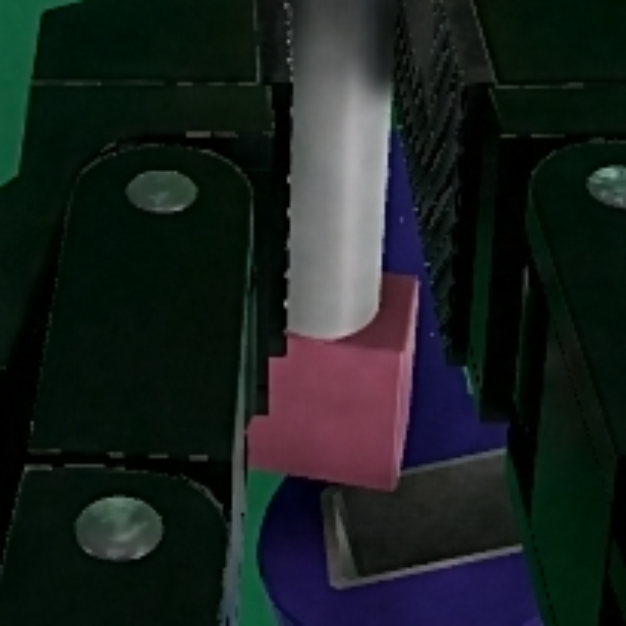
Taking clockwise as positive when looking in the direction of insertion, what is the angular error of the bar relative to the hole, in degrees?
14°
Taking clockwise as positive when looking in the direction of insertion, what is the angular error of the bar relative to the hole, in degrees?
14°
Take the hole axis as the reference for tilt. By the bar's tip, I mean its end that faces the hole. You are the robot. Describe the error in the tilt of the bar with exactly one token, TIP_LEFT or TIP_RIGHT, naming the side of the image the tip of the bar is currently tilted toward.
TIP_LEFT
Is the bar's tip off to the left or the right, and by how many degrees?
The left, 14°
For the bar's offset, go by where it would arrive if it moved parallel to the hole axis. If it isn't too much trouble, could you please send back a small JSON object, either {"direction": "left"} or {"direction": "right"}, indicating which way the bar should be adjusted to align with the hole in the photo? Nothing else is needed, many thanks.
{"direction": "right"}
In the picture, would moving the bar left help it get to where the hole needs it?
No
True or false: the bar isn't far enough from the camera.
False
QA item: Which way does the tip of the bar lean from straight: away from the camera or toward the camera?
The tip leans 10° away from the camera.
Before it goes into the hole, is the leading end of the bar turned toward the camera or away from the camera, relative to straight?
away
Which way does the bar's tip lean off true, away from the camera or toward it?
Away
